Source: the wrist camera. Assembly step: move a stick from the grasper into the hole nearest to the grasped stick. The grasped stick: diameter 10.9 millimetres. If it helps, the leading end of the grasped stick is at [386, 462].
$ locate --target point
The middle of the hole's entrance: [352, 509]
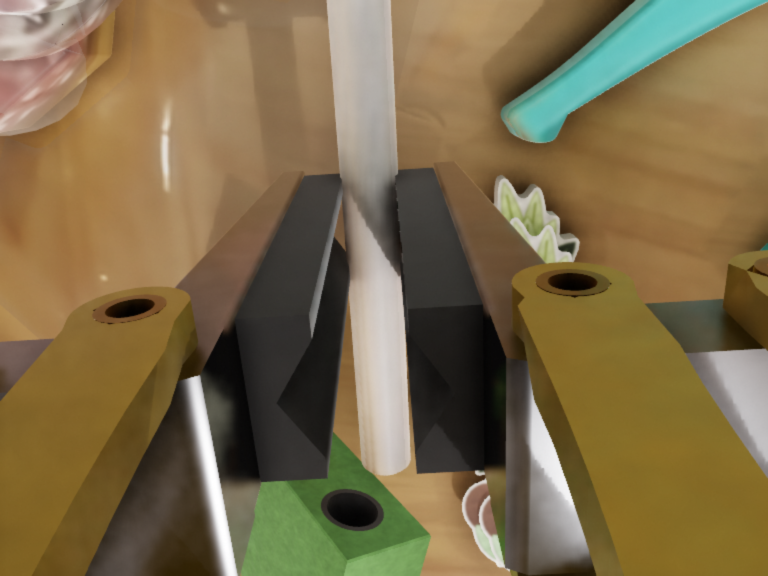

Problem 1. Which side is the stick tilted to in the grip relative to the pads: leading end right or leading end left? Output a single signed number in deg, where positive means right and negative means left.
-1
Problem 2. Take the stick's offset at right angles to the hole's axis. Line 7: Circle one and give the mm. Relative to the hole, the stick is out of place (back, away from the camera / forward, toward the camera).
Back, away from the camera, 3.8 mm
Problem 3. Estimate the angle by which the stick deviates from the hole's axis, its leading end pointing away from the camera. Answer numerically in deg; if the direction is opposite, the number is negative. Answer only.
5
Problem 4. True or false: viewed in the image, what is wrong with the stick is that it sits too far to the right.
True
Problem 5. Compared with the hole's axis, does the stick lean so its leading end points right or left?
right
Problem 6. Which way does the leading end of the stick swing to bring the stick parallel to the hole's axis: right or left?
left
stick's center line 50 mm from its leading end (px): [373, 250]
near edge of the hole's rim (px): [348, 525]
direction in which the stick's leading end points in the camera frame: [0.05, 0.93, 0.36]
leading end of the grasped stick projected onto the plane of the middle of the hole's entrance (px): [375, 504]
